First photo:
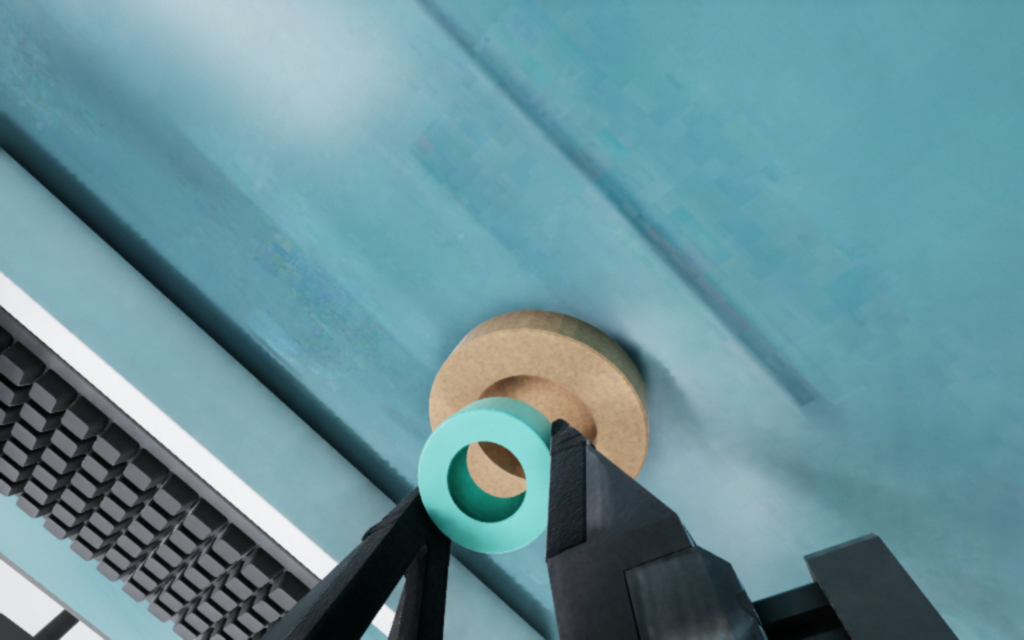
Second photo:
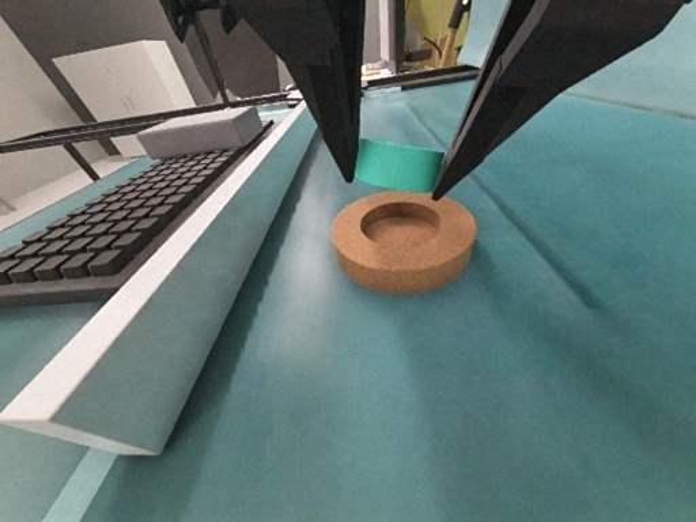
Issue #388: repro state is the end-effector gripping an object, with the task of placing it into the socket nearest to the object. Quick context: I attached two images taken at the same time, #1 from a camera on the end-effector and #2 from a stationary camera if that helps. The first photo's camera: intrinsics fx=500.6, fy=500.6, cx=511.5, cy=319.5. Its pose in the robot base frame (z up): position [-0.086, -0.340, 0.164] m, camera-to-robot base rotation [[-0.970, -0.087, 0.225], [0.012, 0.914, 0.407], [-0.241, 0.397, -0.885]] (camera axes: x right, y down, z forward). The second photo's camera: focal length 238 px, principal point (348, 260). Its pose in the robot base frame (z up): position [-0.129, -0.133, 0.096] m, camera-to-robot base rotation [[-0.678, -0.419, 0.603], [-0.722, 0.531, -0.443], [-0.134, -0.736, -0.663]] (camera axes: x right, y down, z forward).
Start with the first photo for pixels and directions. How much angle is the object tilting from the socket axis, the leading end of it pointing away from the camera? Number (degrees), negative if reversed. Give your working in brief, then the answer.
If it were straight, the object would be seen about 42° from end-on
It's seen about 22° from end-on
Its rear end leans 42 - 22 = 20° towards the camera, so its leading end points away from the camera
Answer: 20
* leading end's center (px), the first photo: (501, 461)
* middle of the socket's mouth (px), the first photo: (532, 430)
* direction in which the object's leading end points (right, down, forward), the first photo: [0.22, -0.04, 0.98]
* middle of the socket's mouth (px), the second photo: (399, 221)
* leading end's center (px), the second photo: (393, 183)
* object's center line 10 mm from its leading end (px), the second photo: (397, 163)
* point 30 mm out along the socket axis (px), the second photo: (400, 171)
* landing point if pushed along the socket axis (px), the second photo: (393, 216)
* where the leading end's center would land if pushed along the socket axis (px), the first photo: (516, 423)
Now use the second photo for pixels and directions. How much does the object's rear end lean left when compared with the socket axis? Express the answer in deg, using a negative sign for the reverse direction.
-14
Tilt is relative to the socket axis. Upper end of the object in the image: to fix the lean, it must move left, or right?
left
